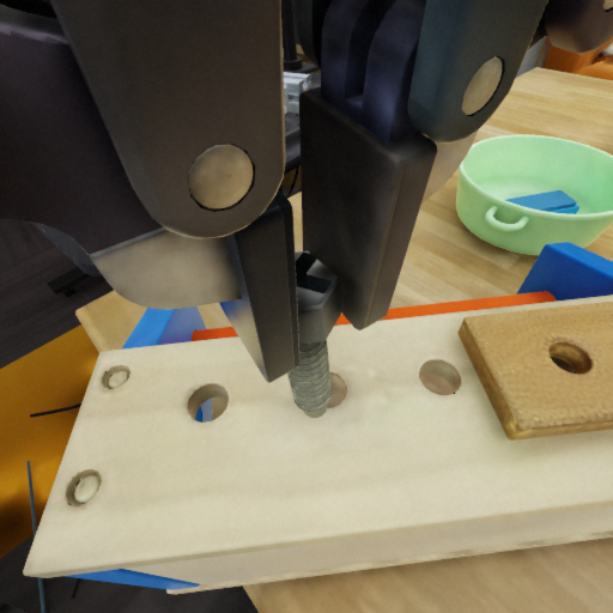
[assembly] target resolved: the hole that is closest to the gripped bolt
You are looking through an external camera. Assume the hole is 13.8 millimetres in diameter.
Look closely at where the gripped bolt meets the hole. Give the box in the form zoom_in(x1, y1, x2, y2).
zoom_in(220, 310, 440, 530)
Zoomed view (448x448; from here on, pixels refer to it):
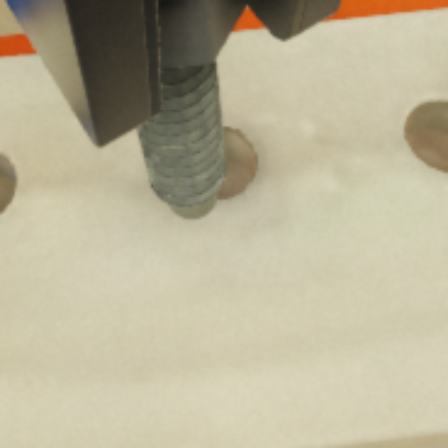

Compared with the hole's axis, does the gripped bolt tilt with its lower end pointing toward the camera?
yes

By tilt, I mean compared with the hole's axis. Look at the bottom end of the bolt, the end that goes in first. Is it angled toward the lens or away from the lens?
toward

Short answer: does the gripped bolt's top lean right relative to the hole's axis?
no

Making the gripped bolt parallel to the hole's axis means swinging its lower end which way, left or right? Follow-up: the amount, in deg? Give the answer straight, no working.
left, 2.9 degrees

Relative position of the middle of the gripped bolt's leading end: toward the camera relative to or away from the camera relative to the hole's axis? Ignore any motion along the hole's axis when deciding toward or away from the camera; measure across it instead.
toward

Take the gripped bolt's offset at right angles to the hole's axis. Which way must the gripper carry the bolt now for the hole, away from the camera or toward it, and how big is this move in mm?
Away from the camera, 11.8 mm.

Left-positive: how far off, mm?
3.7 mm

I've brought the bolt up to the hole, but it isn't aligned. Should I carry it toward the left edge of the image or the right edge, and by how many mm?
The right edge, 3.7 mm
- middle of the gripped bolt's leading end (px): (192, 198)
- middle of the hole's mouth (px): (214, 159)
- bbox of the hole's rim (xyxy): [173, 123, 255, 198]
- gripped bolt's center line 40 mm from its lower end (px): (160, 13)
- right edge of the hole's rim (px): (255, 158)
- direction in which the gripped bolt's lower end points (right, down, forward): [0.10, 0.70, 0.71]
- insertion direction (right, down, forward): [0.05, 0.66, 0.75]
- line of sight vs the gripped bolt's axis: 28.7 degrees
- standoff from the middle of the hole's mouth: 10.8 mm
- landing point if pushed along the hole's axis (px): (194, 228)
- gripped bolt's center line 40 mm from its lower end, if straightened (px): (180, 30)
